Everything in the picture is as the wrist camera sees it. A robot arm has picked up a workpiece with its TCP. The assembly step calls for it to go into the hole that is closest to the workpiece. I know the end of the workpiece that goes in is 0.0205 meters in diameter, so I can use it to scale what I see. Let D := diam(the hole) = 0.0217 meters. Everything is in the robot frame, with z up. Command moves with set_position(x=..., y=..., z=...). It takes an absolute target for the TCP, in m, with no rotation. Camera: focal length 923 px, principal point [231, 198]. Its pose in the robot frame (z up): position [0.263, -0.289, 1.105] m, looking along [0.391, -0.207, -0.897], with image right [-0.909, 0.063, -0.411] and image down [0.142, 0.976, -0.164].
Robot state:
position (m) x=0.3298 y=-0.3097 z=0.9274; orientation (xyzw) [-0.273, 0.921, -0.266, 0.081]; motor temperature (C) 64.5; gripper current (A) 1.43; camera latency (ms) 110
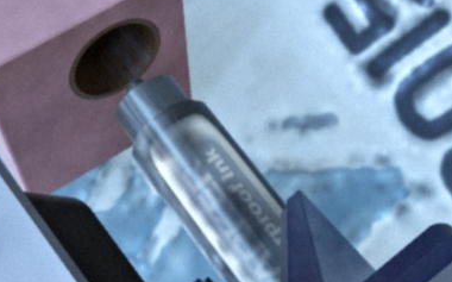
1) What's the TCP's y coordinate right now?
-0.3097
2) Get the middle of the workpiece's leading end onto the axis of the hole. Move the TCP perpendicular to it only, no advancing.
set_position(x=0.3296, y=-0.3098, z=0.9275)
